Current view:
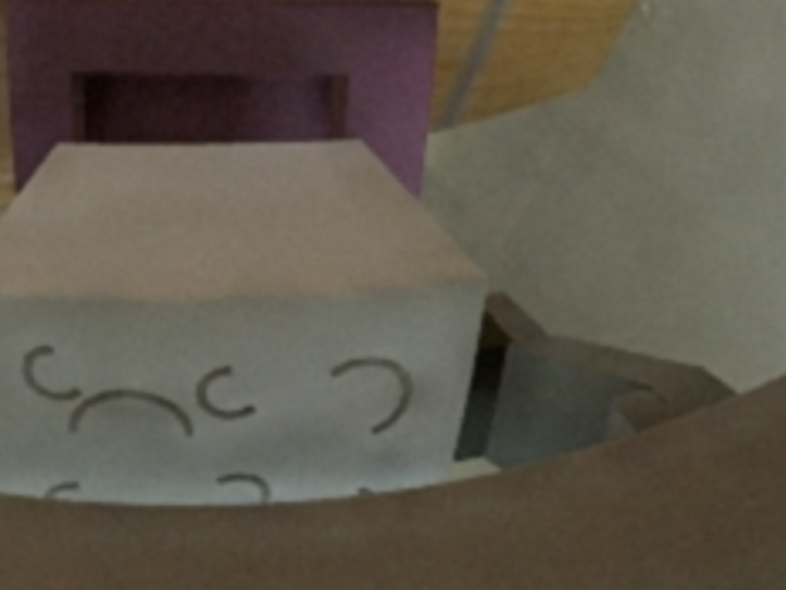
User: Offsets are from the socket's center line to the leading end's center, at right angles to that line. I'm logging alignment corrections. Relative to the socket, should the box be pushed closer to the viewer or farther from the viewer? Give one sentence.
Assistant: It should be pushed closer to the viewer.
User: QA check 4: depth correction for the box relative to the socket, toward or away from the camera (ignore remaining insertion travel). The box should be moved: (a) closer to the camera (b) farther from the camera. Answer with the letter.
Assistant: a
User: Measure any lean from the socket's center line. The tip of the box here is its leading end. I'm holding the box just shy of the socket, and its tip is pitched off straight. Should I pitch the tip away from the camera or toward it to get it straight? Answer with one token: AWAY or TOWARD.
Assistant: TOWARD
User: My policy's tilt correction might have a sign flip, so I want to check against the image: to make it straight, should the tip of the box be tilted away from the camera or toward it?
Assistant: The tip should be tilted toward the camera.
